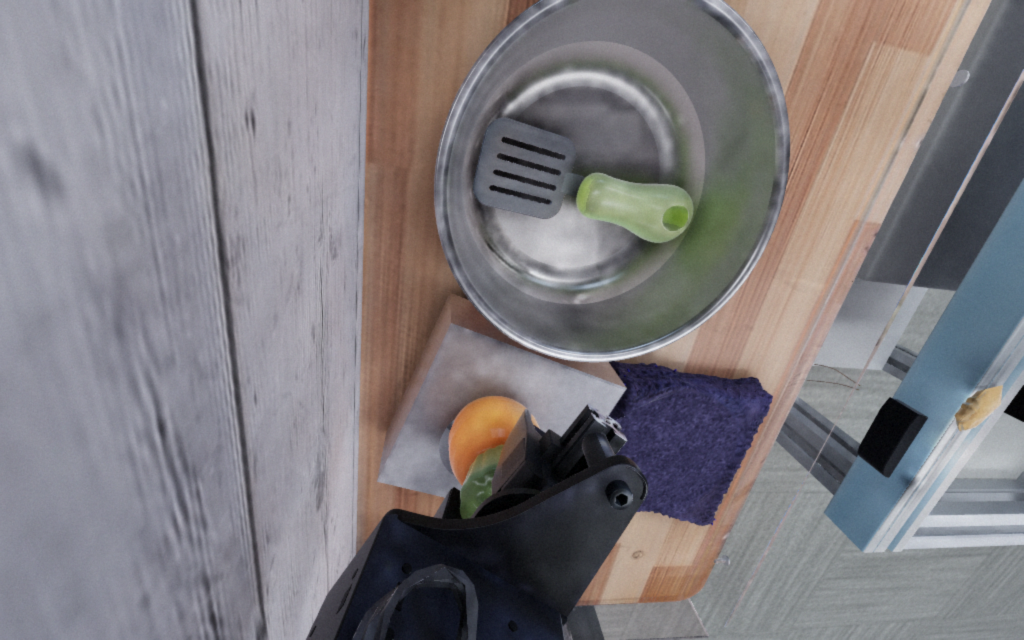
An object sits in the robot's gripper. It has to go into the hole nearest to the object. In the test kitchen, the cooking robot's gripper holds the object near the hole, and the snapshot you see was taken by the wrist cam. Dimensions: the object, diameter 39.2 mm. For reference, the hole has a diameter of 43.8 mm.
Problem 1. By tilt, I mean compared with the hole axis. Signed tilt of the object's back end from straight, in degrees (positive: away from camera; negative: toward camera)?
-7.6°
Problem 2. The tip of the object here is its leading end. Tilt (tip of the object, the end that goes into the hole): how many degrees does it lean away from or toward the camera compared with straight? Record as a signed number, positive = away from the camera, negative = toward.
7.6°
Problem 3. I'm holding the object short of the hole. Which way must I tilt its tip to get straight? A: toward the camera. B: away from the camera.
A
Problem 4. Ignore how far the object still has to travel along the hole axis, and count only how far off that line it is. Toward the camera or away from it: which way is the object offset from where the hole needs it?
Toward
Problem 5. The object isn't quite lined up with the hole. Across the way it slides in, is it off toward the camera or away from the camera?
toward
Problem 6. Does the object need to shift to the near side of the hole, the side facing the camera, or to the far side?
far
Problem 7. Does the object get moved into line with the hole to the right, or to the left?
left
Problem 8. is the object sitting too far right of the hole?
yes
